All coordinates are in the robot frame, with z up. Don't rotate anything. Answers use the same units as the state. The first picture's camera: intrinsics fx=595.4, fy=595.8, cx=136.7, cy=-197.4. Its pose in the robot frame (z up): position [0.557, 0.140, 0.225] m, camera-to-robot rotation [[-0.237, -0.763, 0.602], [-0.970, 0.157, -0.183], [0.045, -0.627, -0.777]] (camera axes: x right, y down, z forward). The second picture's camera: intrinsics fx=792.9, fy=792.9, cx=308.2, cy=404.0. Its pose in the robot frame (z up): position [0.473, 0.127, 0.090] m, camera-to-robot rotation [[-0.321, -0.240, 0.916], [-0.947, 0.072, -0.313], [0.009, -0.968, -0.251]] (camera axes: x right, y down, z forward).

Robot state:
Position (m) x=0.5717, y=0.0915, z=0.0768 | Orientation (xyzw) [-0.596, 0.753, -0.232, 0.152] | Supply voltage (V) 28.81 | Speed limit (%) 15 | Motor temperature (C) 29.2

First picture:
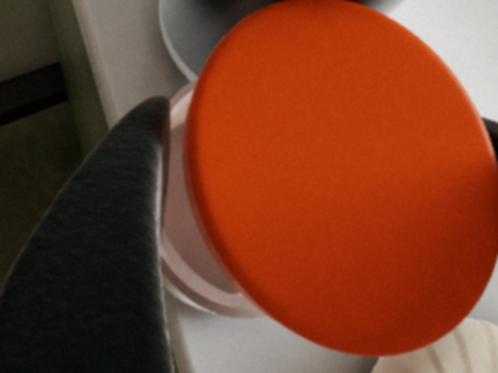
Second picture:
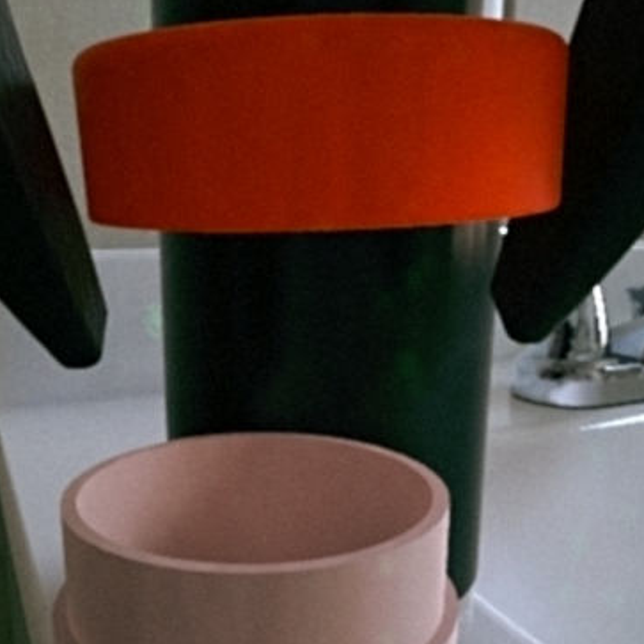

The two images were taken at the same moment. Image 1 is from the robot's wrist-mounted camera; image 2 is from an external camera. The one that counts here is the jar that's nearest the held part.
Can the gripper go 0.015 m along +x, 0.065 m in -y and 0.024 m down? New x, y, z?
x=0.5867, y=0.0265, z=0.0528

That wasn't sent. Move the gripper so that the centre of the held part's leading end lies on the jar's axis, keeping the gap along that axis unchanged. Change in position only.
x=0.0030, y=0.0075, z=0.0000
